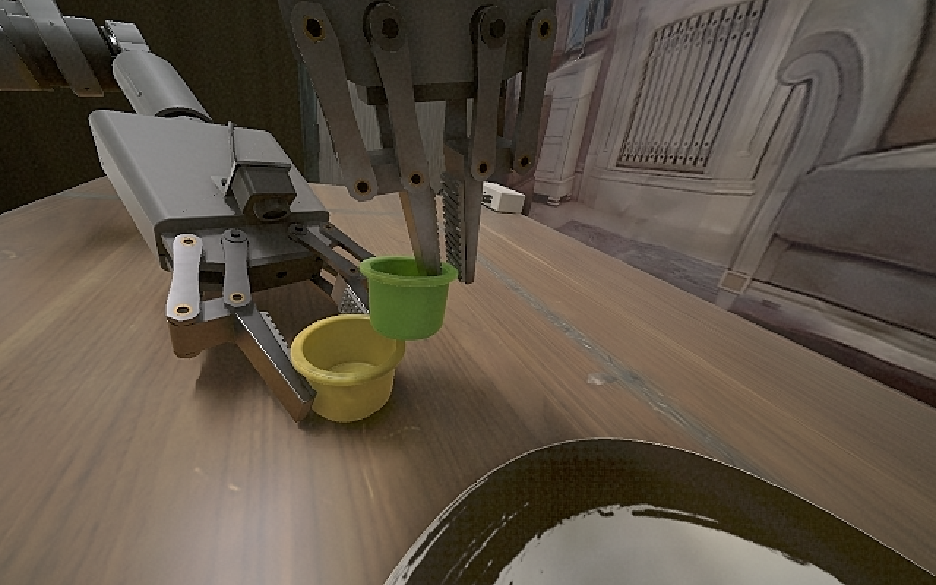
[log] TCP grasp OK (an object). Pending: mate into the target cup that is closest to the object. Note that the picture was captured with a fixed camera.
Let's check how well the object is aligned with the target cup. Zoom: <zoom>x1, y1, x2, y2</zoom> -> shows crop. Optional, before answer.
<zoom>270, 200, 550, 480</zoom>
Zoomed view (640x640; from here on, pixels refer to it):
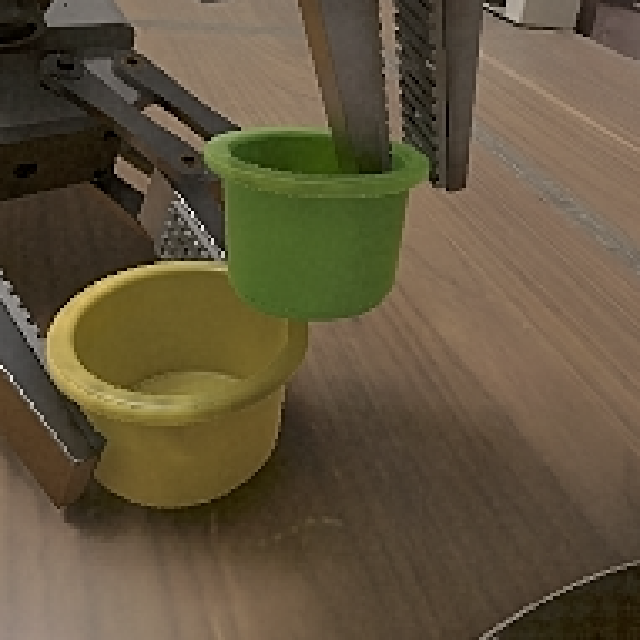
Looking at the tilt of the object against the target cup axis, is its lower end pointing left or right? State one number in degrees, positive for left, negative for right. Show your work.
Lower end at (312, 287)
30 mm back along its center line: (319, 168)
If it were straight, that would be at (323, 176)
The difference has a component of 2.8 px left
At about 4.46 px/mm, that's 2.8 / 4.46 = 0.6 mm
Its back end leans asin(0.6 / 30) = 1° that way, so its lower end points right
So: -1
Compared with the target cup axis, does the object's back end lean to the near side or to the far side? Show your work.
If it were straight, the object would be seen about 56° from end-on
It's seen about 65° from end-on
Its back end leans 65 - 56 = 9° to the far side, so its lower end points to the near side
So: Far side
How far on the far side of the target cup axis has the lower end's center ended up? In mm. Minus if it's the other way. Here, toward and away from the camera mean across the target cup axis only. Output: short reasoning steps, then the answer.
Lower end at (312, 287), target cup at (185, 323)
Gap along the axis ≈ 4.6 mm
Pushed straight in, it lands at (311, 302)
Its miss has a component of 21.8 px to the far side
Scale that way ≈ 2.54 px/mm
Offset = 21.8 / 2.54 = 8.6 mm
So: 8.6
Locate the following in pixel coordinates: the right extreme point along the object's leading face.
(386, 287)
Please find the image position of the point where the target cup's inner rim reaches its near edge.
(173, 394)
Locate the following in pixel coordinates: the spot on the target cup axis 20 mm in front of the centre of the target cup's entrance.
(185, 247)
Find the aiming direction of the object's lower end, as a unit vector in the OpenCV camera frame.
[-0.11, 0.95, 0.30]
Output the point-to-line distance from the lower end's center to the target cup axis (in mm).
29.4
